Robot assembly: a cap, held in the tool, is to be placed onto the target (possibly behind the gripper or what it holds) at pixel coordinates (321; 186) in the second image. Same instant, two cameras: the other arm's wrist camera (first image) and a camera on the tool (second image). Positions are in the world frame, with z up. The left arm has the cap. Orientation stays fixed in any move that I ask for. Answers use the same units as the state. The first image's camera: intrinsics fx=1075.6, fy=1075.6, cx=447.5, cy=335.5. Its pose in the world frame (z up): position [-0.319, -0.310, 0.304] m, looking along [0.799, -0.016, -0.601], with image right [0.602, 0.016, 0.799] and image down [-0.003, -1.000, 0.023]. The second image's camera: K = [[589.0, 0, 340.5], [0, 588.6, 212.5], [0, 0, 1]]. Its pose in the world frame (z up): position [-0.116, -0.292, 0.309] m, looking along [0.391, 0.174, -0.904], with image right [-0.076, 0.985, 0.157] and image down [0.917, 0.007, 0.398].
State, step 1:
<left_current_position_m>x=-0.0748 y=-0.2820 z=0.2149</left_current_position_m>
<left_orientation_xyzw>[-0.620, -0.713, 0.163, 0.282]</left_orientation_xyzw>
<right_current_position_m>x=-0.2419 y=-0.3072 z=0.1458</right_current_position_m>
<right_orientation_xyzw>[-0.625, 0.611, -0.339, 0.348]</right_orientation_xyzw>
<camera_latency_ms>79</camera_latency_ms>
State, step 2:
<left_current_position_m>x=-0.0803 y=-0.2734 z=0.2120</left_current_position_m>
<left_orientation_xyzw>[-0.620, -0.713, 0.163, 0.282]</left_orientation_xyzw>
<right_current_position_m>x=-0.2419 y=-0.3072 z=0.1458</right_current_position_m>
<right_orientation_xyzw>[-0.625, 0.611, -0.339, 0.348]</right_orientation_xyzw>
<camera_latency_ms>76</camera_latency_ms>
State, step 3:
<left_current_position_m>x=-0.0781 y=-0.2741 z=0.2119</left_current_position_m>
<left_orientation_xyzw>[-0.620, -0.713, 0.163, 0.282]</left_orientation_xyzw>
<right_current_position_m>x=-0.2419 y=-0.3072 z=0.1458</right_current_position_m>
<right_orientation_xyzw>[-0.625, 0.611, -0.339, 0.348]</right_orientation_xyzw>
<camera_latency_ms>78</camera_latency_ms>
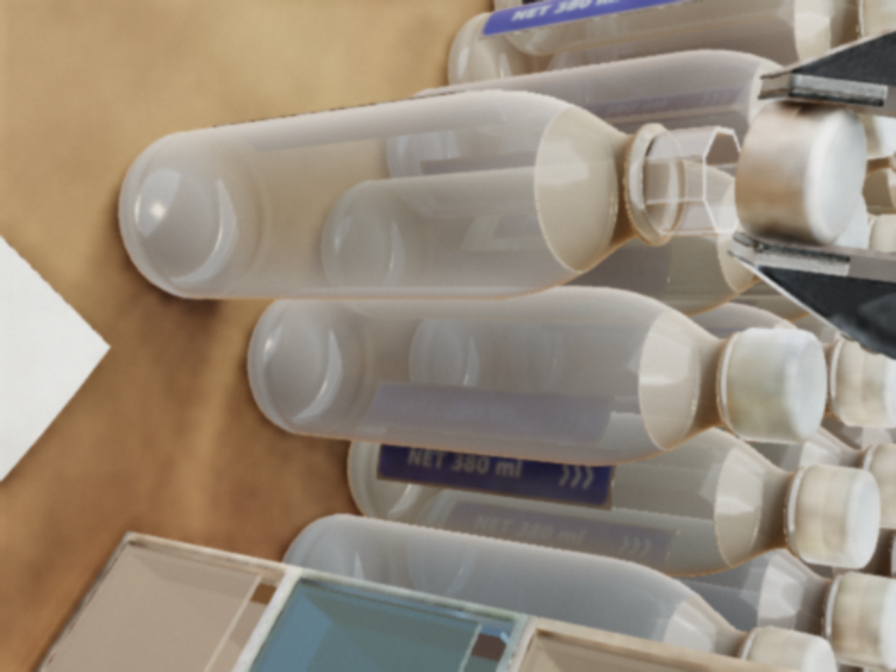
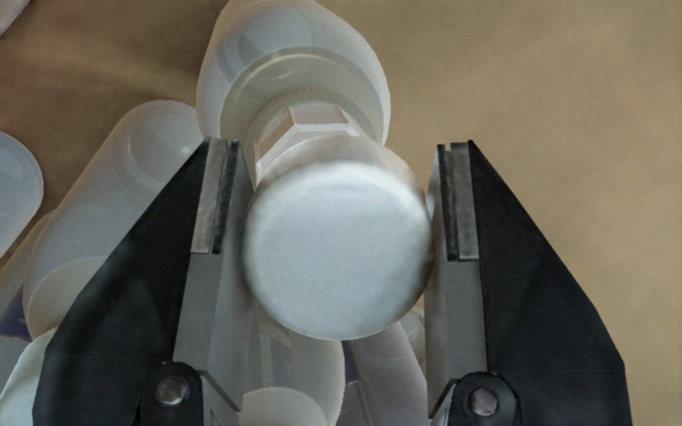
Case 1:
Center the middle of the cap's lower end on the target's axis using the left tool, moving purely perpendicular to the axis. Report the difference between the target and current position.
x=-0.0029 y=-0.0024 z=0.0000
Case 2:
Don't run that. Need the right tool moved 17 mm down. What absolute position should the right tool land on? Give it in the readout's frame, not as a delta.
x=-0.2419 y=-0.3072 z=0.1288
